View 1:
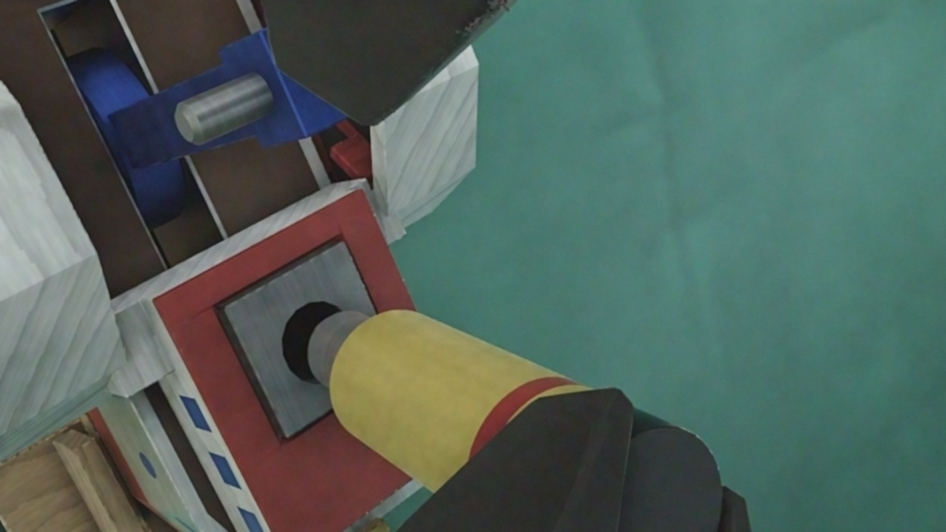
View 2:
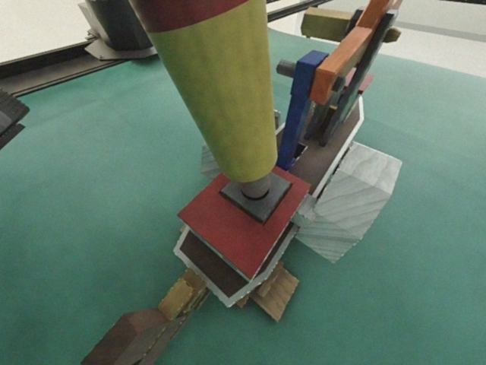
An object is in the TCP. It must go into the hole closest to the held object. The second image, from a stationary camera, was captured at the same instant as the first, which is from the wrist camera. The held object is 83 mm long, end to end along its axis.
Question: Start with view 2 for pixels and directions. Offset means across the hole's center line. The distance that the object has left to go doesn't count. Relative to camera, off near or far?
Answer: Near
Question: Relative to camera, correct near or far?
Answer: Far
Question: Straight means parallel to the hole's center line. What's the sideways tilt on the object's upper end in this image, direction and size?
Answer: Left, 11°
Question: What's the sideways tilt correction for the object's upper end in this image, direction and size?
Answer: Right, 11°
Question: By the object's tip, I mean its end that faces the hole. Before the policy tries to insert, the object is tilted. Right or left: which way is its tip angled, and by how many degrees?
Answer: Right, 11 degrees
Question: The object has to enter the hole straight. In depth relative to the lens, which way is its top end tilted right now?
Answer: Toward the lens
